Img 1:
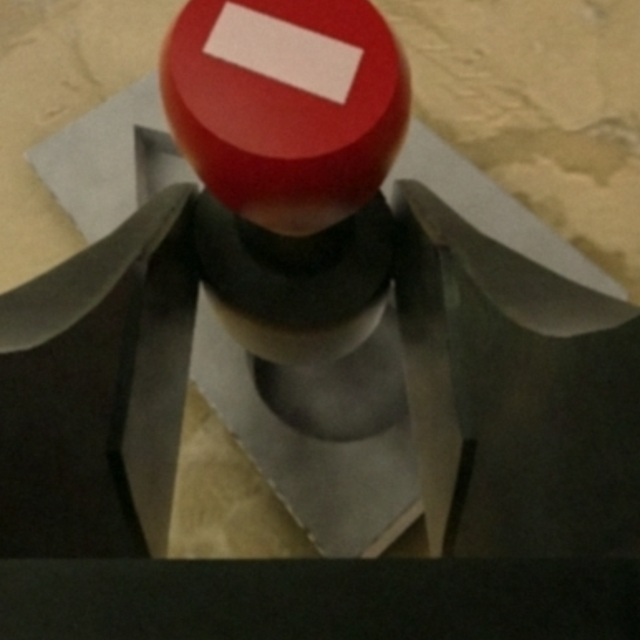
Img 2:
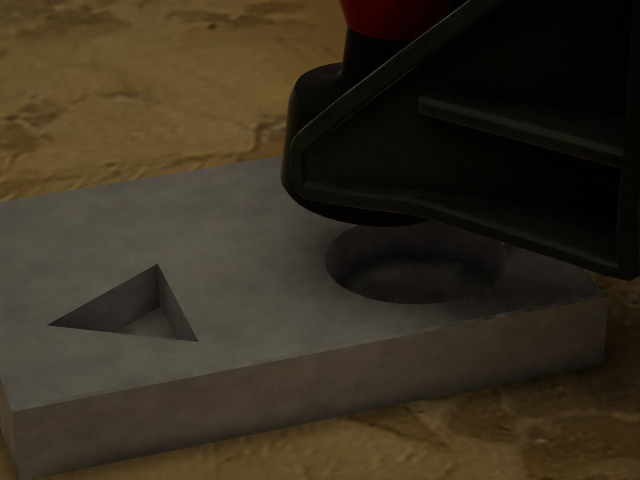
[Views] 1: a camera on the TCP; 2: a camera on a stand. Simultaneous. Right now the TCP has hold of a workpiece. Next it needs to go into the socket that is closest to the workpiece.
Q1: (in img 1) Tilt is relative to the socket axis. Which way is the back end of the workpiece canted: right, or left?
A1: It's canted right.
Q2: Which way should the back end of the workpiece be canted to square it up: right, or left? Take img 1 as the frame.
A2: It should be canted left.
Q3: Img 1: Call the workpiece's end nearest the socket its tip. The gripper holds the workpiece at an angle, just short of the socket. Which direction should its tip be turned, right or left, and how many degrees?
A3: Right, 3 degrees
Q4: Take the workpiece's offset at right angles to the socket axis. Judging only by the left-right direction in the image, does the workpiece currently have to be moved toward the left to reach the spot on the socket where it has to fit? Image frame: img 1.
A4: No
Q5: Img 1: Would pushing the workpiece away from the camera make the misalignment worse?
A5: Yes
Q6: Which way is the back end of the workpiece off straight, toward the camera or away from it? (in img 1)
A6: Toward the camera, by 5°.
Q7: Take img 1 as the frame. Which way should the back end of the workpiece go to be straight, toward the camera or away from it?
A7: Away from the camera, by 5°.
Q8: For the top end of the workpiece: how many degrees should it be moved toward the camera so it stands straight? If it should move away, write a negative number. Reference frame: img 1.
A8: -5°
